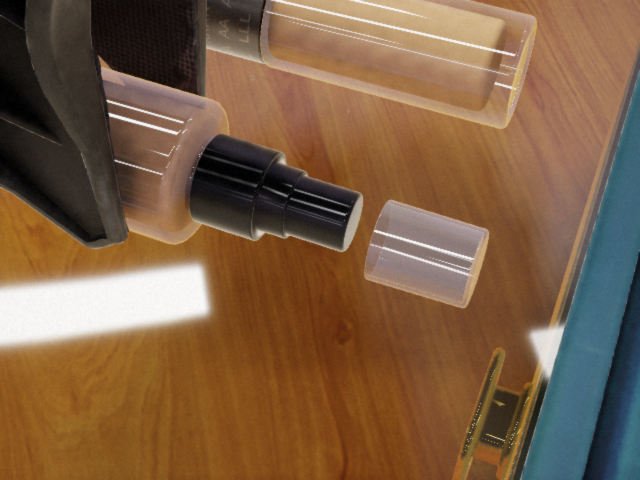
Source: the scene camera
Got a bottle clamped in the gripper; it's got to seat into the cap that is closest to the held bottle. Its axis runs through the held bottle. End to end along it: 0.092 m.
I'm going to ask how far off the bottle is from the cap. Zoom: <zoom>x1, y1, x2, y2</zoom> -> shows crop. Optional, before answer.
<zoom>190, 40, 470, 320</zoom>
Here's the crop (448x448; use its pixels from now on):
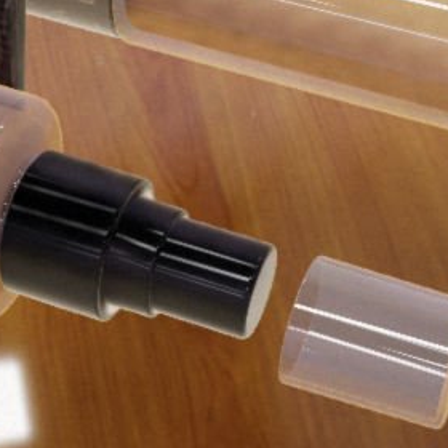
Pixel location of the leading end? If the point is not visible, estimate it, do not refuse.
(261, 293)
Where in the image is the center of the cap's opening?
(301, 319)
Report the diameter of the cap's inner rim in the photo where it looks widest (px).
121
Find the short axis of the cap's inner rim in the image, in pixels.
21
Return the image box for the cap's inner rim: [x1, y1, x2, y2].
[280, 261, 321, 376]
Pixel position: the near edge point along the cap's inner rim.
(291, 316)
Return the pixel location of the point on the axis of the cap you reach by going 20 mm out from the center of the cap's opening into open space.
(174, 280)
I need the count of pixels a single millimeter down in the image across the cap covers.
6.9
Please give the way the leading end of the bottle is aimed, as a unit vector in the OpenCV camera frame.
[0.93, 0.30, -0.21]
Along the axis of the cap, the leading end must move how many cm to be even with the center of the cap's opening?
0.72 cm
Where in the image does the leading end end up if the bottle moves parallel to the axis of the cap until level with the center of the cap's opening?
(307, 306)
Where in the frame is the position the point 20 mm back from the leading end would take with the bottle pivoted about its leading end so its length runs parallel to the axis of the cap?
(136, 255)
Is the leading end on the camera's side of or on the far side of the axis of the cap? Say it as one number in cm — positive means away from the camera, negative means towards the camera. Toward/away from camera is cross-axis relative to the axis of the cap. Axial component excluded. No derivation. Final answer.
0.19
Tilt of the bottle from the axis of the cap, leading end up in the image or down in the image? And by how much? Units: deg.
1 deg down
